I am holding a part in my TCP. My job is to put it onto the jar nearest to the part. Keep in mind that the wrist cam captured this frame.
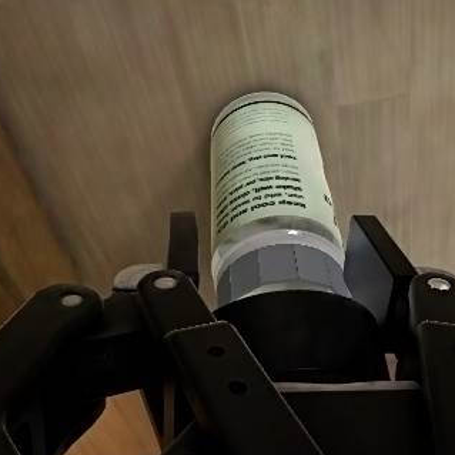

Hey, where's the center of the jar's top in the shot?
(286, 323)

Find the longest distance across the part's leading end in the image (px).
192

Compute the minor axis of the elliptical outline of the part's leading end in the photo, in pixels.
95

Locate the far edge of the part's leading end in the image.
(288, 384)

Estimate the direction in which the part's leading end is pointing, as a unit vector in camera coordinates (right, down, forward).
[-0.06, -0.73, 0.68]

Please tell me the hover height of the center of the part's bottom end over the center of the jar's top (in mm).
26.8

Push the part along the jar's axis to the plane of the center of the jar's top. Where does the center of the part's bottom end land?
(272, 265)

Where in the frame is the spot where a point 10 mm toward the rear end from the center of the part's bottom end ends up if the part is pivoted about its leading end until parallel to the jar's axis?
(286, 377)

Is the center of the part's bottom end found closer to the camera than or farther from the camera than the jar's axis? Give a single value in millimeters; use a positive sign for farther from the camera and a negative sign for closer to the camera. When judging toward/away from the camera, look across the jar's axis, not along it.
-27.3

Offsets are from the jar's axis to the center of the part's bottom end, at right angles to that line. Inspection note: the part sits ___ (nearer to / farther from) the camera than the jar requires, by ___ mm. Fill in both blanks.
Nearer to, 27.3 mm

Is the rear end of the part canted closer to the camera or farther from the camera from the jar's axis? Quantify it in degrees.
8° farther

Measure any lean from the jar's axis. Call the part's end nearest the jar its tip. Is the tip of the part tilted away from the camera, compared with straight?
No

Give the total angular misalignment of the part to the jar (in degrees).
8
